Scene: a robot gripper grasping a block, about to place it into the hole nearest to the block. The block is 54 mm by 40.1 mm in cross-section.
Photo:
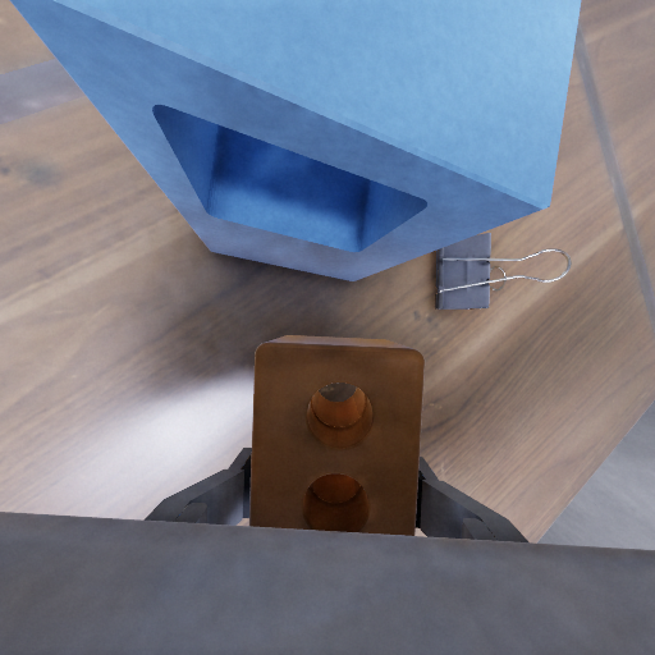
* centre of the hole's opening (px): (298, 210)
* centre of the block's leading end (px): (338, 340)
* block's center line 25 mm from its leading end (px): (335, 402)
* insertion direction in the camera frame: [0.14, -0.99, -0.01]
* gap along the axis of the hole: 37.4 mm
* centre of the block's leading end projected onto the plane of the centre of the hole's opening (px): (351, 246)
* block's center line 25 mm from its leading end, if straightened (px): (329, 402)

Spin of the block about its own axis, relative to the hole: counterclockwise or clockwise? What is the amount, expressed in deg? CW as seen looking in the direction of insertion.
17° counterclockwise

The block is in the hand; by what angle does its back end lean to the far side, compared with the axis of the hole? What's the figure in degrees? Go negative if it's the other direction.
+1

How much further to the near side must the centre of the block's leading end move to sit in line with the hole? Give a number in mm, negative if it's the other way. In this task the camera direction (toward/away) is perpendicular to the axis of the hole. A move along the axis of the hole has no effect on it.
+21.3

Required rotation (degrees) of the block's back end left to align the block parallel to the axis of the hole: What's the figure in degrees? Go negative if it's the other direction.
+6
